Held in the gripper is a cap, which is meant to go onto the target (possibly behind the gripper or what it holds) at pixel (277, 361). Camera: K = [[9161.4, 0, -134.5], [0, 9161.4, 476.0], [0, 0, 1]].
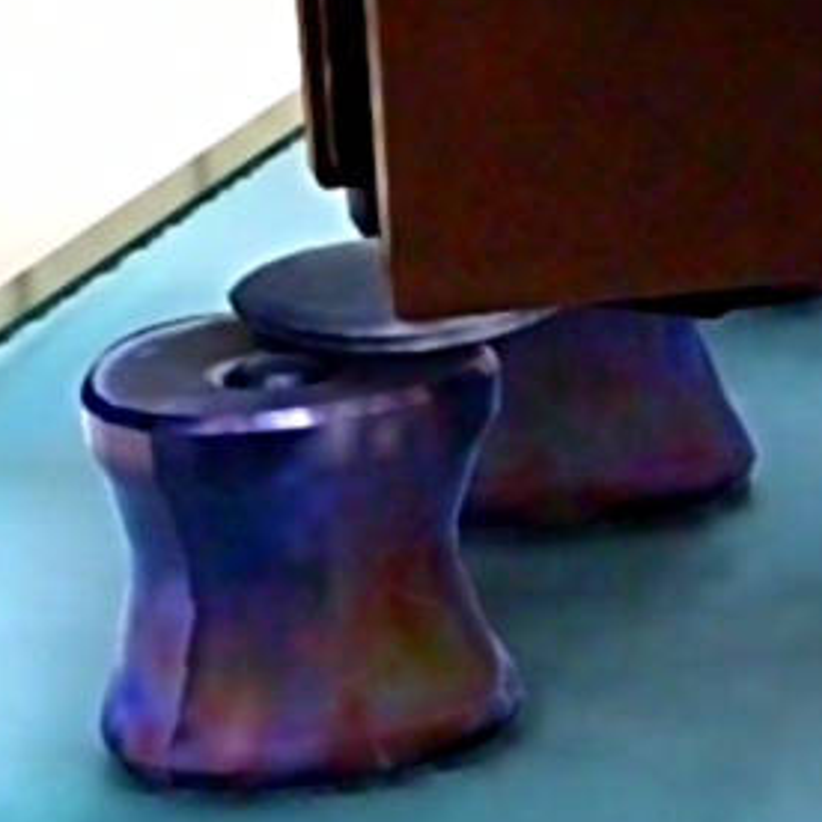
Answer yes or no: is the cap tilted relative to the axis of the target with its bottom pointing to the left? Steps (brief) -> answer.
Bottom at (413, 301)
10 mm back along its center line: (396, 126)
If it were straight, that would be at (401, 125)
The difference has a component of 5.3 px to the left
At about 18.29 px/mm, that's 5.3 / 18.29 = 0.3 mm
Its top leans asin(0.3 / 10) = 2° that way, so its bottom points to the right
Answer: no
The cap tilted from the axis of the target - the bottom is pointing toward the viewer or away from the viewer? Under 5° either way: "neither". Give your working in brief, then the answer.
Bottom at (413, 301)
10 mm back along its center line: (396, 126)
If it were straight, that would be at (401, 125)
The difference has a component of 0.1 px toward the viewer
At about 4.34 px/mm, that's 0.1 / 4.34 = 0.0 mm
Its top leans asin(0.0 / 10) = 0° that way
Answer: neither
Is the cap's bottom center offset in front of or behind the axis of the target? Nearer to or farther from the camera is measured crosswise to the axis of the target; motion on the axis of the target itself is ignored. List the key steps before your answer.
Bottom at (413, 301), target at (277, 361)
Gap along the axis ≈ 1.9 mm
Pushed straight on, it lands at (415, 335)
Its miss has a component of 16.8 px away from the viewer
Scale that way ≈ 4.74 px/mm
Offset = 16.8 / 4.74 = 3.5 mm
Answer: behind
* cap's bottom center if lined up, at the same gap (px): (274, 327)
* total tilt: 2°
